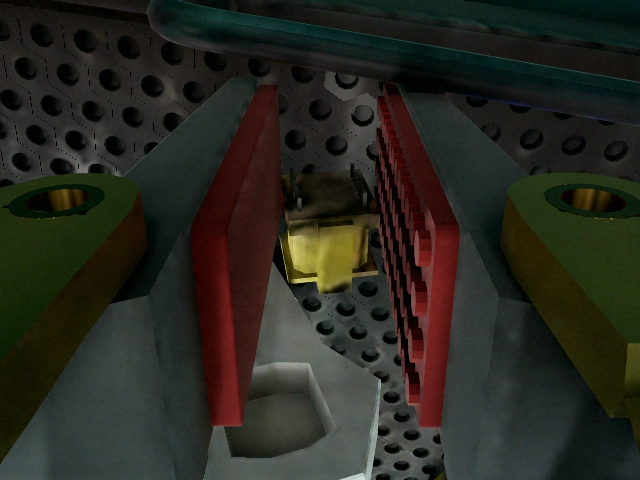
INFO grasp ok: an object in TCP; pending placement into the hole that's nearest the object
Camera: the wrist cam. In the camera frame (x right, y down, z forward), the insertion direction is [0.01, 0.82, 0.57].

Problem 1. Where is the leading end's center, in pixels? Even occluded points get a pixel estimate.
(326,261)
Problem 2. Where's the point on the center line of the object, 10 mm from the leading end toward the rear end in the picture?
(326,214)
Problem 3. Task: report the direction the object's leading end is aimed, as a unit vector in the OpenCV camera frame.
[0.00, 0.83, 0.56]
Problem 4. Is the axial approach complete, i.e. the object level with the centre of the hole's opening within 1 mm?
No
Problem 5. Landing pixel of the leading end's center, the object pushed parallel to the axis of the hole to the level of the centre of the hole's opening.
(327,387)
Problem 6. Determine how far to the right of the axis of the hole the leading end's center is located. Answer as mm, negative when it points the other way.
11.2
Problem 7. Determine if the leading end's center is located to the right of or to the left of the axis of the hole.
Right
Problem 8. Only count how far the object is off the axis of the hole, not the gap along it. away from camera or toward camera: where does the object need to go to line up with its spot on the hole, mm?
toward camera, 4.1 mm
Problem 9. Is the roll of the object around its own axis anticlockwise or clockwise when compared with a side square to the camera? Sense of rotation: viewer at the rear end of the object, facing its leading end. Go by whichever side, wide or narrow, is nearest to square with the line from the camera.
Anticlockwise
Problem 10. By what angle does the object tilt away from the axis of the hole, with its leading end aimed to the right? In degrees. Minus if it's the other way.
-0.4
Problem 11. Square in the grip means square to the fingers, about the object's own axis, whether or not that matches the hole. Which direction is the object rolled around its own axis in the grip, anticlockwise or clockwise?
Anticlockwise
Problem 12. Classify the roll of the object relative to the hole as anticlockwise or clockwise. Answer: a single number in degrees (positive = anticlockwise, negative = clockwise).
-9.0
